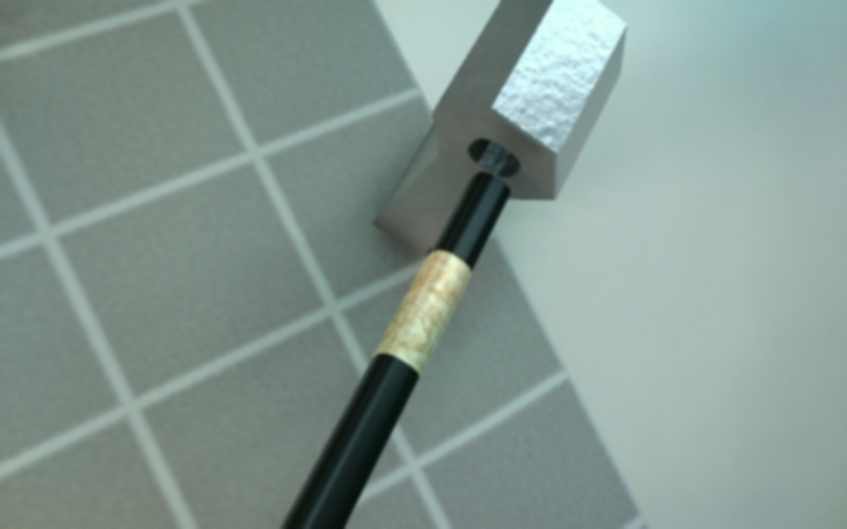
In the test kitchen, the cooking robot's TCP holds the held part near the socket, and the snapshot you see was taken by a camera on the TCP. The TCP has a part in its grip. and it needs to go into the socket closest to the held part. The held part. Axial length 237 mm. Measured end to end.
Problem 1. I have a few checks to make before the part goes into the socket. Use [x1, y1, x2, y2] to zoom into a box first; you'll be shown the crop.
[390, 120, 620, 350]
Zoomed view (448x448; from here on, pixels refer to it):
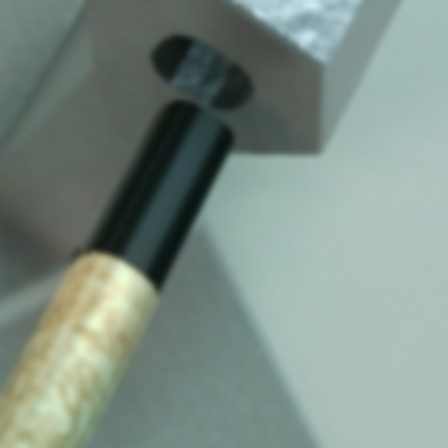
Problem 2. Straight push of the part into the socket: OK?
No. Swing the part's rear end 10° away from the camera, pivoting on its leading end. Move the part 1.9 mm left and 1.6 mm away from the camera. Then guide it straight in.
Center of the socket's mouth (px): (201, 73)
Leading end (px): (196, 126)
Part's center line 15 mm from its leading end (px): (131, 250)
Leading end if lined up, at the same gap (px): (173, 124)
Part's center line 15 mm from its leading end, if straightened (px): (121, 262)
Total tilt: 10°
